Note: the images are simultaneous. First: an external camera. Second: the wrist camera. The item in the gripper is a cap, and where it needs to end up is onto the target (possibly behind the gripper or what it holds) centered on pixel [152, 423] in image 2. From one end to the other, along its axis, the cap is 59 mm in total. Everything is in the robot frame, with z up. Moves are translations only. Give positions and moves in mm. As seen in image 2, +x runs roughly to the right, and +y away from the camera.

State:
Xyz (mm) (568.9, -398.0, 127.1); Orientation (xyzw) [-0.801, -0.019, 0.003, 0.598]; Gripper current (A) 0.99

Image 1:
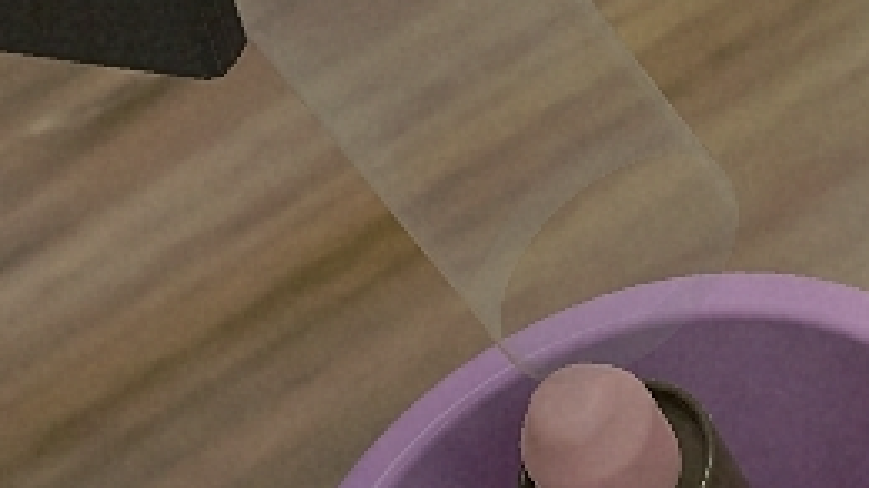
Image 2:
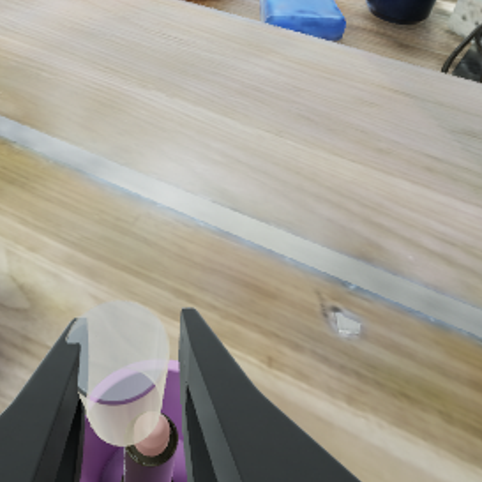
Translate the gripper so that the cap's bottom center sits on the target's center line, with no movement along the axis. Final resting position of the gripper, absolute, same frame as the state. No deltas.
(576.9, -399.9, 127.1)
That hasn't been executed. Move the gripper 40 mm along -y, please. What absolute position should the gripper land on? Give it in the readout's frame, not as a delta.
(568.9, -438.0, 127.1)
